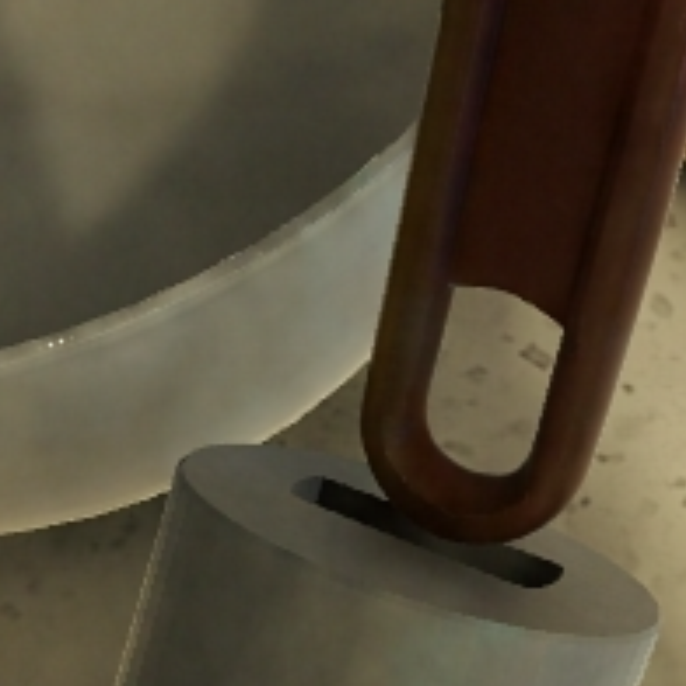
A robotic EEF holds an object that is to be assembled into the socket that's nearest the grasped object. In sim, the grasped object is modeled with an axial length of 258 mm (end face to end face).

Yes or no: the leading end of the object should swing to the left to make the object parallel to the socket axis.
yes
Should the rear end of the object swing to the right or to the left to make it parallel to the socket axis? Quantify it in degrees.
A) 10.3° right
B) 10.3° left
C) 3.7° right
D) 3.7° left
C
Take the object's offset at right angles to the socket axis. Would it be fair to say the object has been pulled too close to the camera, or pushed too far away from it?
pulled
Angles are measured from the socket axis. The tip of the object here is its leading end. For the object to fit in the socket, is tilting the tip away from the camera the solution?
No
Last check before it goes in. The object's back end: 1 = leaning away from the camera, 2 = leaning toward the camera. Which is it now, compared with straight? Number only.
2
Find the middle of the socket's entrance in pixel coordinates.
[424, 531]
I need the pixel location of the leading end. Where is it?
[450, 533]
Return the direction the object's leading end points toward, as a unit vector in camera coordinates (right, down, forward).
[-0.21, 0.85, 0.48]
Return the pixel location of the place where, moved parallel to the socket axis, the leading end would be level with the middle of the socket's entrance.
[445, 547]
